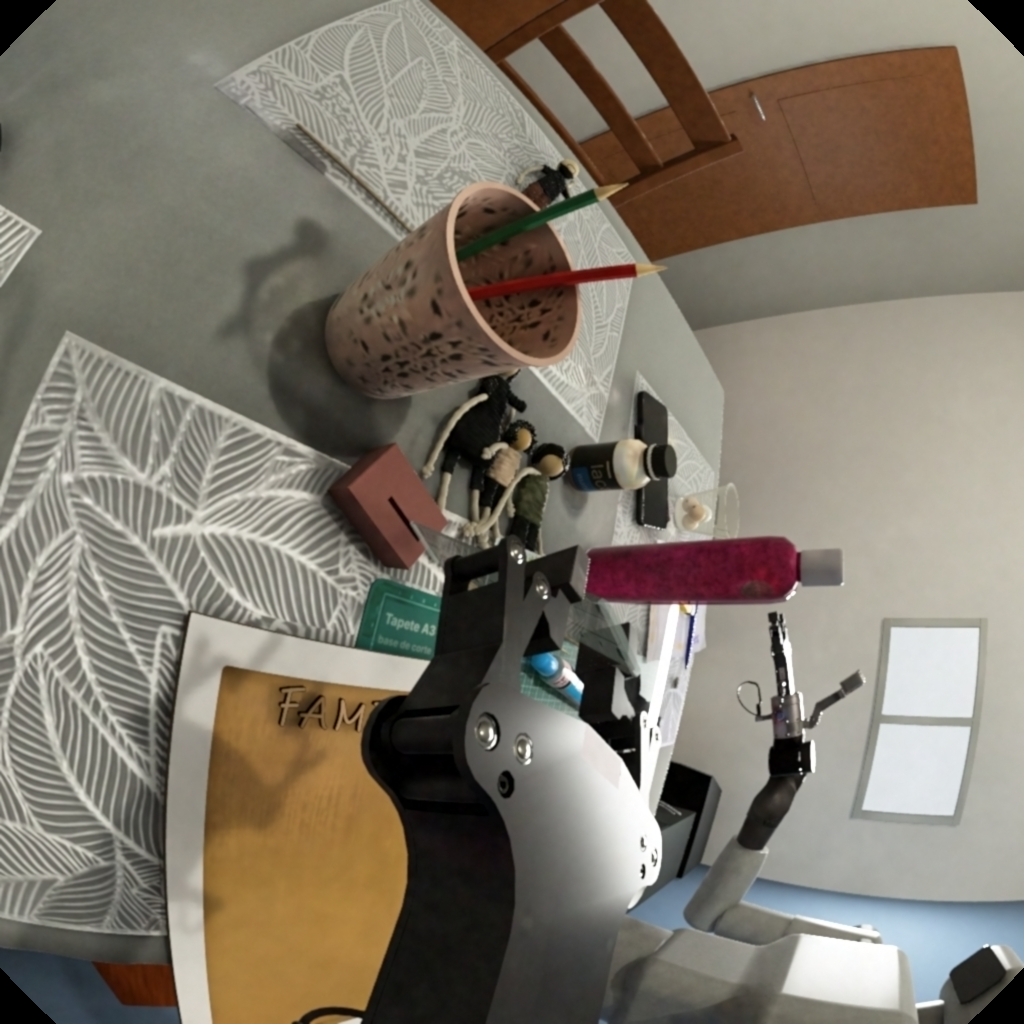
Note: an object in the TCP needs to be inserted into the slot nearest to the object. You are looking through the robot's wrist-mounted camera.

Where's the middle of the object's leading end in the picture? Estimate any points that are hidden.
(423, 542)

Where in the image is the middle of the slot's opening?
(404, 519)

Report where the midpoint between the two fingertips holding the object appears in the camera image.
(584, 605)

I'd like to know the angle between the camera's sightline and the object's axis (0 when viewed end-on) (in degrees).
21°

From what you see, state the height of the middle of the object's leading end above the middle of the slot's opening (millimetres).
2.7 mm

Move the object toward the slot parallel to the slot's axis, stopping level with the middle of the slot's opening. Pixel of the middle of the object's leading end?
(420, 542)

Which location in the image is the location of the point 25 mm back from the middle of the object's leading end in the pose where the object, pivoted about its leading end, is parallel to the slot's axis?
(452, 543)

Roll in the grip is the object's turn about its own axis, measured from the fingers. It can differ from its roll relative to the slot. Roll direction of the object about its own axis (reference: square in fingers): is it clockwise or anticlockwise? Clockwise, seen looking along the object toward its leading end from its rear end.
Clockwise

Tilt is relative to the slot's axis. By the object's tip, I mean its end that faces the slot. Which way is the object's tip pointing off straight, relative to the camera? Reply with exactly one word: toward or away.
away

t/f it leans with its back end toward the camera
true

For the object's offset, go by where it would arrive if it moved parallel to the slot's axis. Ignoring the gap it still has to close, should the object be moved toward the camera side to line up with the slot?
Yes

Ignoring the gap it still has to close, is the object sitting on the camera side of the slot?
No

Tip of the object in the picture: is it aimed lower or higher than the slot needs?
higher

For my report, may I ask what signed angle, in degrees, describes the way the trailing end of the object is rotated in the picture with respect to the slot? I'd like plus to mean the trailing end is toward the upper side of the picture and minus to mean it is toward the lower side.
-8°

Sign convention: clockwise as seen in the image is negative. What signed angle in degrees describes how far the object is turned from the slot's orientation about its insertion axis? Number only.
-6
